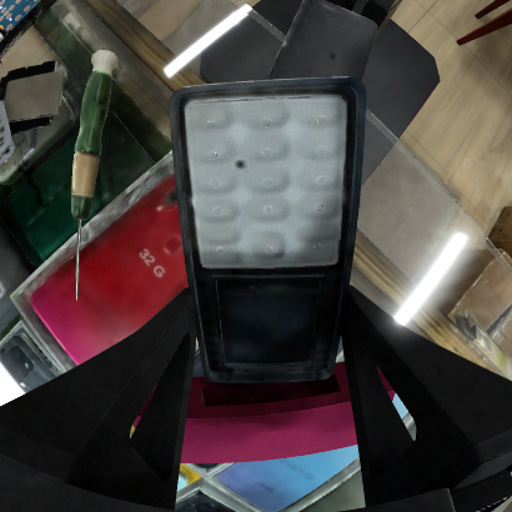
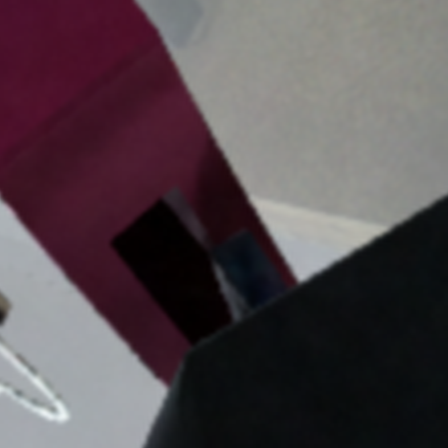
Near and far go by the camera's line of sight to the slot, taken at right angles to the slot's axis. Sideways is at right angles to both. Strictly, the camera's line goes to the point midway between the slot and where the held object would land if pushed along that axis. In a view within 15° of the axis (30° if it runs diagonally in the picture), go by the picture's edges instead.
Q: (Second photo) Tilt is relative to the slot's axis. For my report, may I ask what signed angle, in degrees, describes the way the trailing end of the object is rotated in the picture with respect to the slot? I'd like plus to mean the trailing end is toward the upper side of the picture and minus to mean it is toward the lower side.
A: -7°

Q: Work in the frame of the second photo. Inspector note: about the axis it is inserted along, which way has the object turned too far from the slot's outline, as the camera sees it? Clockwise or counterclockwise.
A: clockwise

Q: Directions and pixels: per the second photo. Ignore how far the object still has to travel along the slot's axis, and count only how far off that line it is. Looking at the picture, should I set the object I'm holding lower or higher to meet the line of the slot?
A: lower

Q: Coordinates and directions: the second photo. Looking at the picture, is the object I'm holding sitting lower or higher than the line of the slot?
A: higher

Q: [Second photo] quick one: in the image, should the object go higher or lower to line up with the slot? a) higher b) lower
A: b
